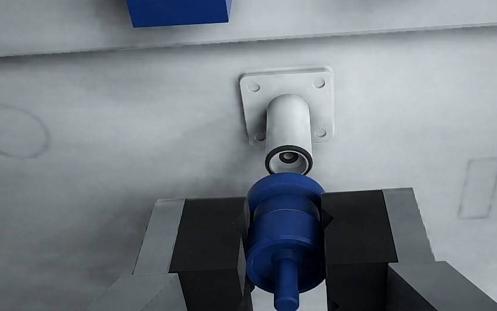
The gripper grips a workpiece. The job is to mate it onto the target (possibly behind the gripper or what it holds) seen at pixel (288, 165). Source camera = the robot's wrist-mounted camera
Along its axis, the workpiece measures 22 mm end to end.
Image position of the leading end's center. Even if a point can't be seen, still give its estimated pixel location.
(286, 202)
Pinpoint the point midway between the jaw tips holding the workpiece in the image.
(286, 217)
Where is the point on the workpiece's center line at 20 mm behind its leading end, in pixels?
(286, 294)
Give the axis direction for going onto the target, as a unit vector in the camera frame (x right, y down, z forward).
[-0.01, -0.63, 0.78]
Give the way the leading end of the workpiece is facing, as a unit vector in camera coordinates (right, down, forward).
[0.00, -0.55, 0.84]
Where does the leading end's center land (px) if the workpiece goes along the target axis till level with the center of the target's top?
(286, 189)
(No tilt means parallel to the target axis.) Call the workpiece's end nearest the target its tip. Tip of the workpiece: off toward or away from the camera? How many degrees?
Away, 6°
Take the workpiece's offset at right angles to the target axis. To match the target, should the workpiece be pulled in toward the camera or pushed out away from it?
Pulled in
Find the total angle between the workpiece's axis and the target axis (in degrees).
6 degrees
